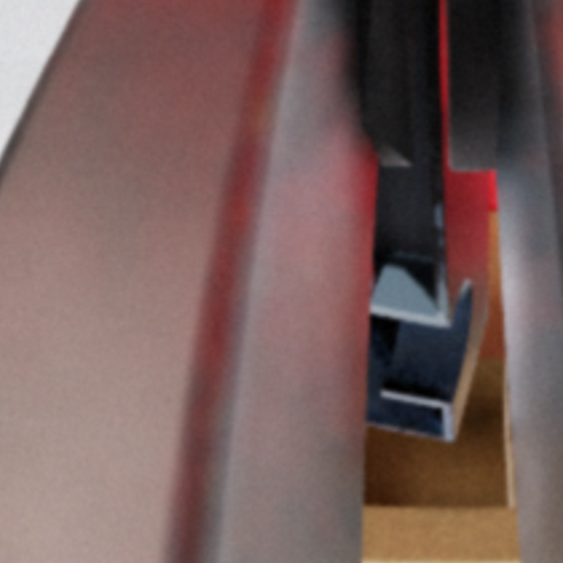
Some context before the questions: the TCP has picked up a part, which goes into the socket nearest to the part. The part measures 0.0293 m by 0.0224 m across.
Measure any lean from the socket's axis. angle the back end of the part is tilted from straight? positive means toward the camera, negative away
+4.4°
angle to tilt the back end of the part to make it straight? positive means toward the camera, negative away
-4.4°
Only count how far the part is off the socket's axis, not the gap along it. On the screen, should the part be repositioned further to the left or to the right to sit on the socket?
It should be repositioned further to the right.
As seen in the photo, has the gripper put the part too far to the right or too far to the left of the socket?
It has put it too far to the left.
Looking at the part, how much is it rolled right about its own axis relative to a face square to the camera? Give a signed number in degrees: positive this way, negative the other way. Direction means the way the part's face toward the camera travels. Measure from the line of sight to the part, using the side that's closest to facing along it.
-18.8
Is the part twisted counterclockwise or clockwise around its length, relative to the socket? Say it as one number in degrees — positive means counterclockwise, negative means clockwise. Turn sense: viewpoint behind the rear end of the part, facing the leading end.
-12.2
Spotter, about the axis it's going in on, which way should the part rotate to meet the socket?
Counterclockwise
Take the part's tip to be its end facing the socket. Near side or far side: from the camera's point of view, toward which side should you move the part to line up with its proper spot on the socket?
Near side
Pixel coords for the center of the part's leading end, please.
(410,364)
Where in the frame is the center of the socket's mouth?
(429,428)
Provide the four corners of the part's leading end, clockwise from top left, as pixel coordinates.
(372,293), (488,313), (454,442), (323,414)
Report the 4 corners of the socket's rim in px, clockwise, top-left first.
(358,356), (505,358), (513,507), (342,504)
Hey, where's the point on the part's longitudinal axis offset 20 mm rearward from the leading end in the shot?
(403,297)
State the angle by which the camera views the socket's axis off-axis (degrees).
34.4
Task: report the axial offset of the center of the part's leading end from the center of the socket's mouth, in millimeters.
12.0
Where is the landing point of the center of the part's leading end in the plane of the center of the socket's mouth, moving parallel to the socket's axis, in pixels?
(413,401)
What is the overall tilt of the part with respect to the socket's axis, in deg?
4.4
